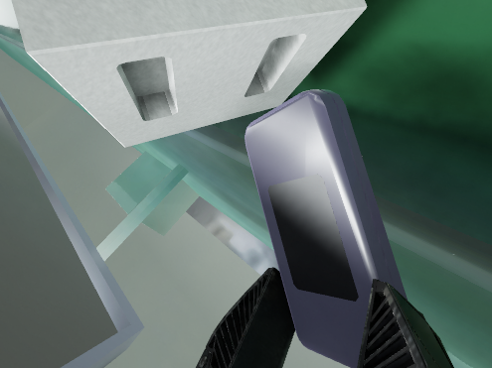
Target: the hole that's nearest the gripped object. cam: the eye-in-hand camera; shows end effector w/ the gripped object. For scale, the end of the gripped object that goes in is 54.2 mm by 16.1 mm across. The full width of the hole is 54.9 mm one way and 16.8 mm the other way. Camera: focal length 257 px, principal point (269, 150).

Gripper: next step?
Tilt the gripped object's back end 5 degrees to the right, pivoting on its leading end. Roll it 21 degrees anticlockwise, as seen from its back end. Move the gripped object 3.8 mm further from the camera. Then push it straight in.
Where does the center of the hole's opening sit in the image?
(270, 71)
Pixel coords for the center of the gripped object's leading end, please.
(283, 107)
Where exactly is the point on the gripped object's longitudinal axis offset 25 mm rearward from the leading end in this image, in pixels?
(298, 159)
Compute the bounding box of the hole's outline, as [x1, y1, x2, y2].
[243, 32, 309, 98]
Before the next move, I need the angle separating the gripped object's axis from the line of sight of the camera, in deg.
76
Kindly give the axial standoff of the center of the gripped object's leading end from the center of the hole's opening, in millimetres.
20.0
